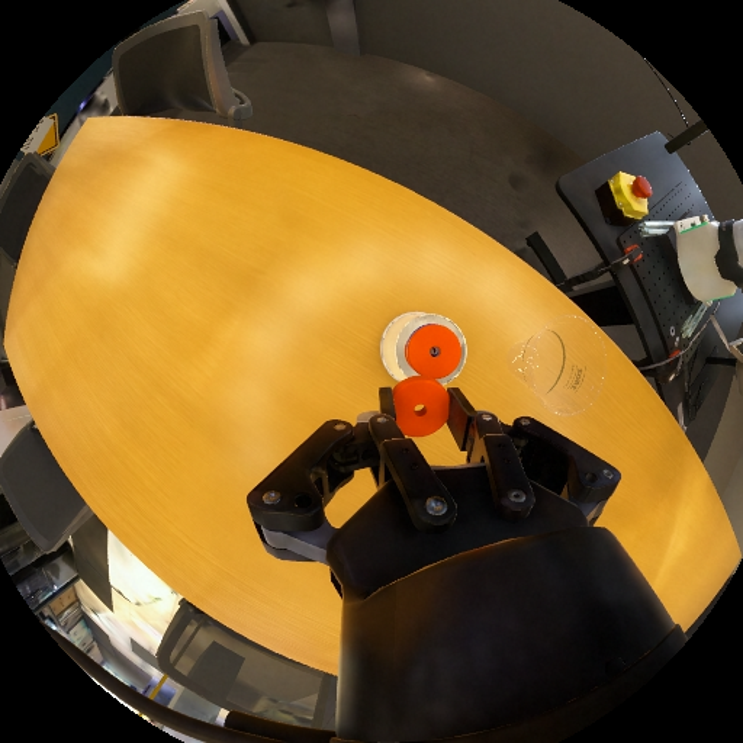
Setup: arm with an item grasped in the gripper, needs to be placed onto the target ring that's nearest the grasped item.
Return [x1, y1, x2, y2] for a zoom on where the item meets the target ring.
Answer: [320, 280, 550, 510]
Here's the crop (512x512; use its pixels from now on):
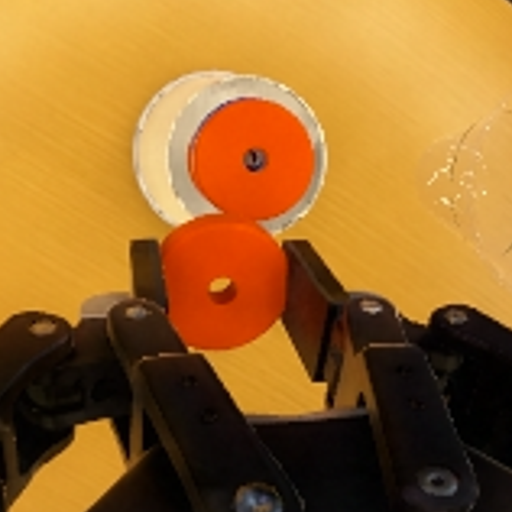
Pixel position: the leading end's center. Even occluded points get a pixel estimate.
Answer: (216, 275)
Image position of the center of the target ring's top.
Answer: (255, 160)
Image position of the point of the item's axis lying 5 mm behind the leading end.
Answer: (219, 283)
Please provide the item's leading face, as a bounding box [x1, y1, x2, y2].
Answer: [148, 210, 282, 335]
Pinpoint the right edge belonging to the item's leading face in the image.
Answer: (282, 273)
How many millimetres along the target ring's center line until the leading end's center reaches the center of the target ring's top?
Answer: Can't tell exactly when looking along the axis: about 3 to 23 mm. A side view would help.
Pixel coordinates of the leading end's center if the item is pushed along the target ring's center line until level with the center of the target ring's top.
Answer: (209, 262)
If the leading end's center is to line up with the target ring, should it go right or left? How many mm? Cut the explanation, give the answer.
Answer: right, 13.6 mm
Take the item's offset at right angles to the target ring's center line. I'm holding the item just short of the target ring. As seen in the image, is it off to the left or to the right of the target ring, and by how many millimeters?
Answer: To the left, 13.6 mm
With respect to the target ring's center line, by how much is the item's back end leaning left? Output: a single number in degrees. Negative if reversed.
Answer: -4
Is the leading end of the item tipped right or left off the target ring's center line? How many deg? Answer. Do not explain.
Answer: left, 4°
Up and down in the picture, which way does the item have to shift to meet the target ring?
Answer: Up
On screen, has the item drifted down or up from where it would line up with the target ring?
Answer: Down
